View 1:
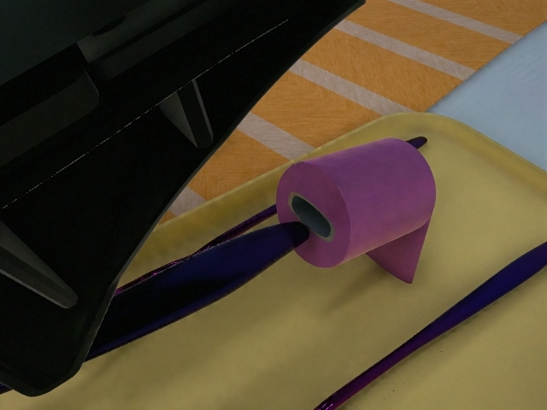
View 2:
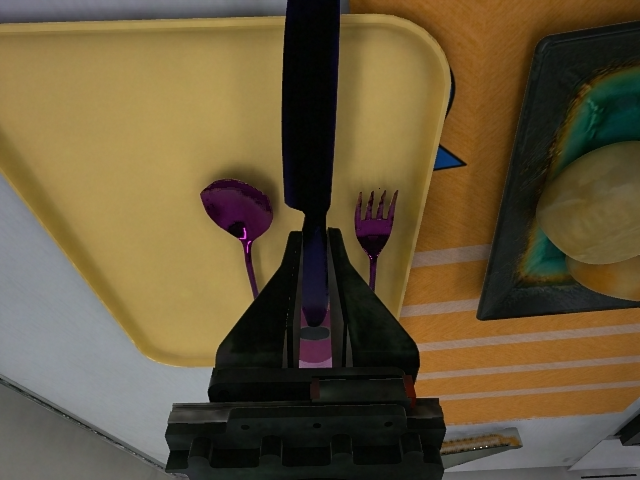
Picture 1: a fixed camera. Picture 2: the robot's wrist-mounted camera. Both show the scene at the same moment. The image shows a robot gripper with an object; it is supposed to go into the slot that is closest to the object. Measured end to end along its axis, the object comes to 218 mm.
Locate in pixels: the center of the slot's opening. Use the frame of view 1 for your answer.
[310, 216]
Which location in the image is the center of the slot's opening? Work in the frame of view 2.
[314, 333]
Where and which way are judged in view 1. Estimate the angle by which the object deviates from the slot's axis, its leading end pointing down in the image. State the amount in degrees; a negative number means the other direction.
-5
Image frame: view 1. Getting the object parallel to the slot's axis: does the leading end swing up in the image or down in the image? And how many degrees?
5° down
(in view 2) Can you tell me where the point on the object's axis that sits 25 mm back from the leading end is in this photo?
[313, 306]
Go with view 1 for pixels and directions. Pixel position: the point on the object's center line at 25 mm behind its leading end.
[245, 257]
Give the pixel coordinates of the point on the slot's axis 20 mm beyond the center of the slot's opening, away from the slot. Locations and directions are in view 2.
[312, 323]
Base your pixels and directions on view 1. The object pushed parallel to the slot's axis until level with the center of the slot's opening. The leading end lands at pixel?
[307, 227]
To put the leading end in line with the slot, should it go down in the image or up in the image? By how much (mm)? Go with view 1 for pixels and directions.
3.1 mm up
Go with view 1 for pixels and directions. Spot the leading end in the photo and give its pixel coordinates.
[306, 227]
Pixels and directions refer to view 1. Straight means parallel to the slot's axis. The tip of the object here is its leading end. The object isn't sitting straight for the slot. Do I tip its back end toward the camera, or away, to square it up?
Toward
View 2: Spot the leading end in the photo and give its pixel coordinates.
[313, 325]
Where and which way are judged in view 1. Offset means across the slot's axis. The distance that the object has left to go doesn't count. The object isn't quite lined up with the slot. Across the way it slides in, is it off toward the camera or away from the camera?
away
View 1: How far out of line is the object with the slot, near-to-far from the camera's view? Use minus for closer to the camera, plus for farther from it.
+3.6 mm
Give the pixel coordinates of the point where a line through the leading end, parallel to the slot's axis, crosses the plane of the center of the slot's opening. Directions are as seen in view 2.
[313, 325]
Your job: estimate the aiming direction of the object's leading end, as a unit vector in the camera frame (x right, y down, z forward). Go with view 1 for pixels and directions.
[0.81, -0.36, 0.46]
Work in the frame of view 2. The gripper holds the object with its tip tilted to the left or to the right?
The tip is tilted to the left.
